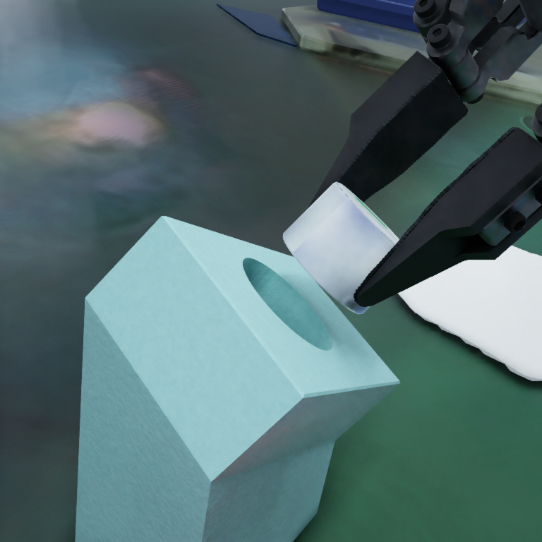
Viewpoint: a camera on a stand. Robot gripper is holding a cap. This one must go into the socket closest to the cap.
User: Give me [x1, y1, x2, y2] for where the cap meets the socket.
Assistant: [210, 190, 400, 380]
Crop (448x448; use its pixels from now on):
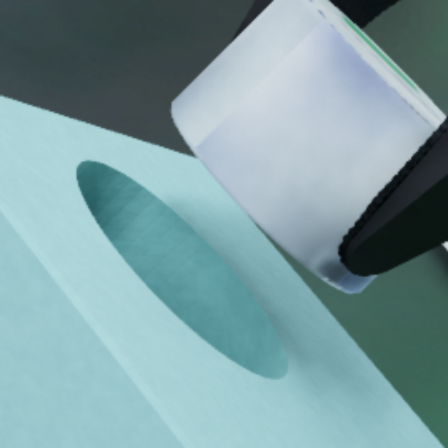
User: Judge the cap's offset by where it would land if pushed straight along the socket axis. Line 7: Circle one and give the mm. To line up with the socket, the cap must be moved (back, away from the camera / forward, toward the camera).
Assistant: Forward, toward the camera, 8.8 mm
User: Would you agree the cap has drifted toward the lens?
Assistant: No
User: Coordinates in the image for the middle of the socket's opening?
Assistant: (184, 267)
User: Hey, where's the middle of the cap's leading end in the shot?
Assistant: (264, 197)
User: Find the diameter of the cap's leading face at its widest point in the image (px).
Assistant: 267 px
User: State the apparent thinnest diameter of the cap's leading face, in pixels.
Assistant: 45 px
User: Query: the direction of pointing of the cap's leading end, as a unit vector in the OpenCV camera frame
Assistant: [-0.69, 0.69, 0.22]
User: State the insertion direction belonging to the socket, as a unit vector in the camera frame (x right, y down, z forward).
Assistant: [-0.69, 0.68, 0.24]
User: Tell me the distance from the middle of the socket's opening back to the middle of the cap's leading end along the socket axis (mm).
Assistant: 11.0 mm
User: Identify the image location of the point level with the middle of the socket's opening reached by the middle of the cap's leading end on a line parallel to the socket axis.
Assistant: (200, 259)
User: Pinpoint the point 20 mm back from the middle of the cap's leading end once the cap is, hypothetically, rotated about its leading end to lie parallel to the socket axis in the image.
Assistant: (384, 82)
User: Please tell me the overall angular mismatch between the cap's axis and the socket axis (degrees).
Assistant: 1 degree
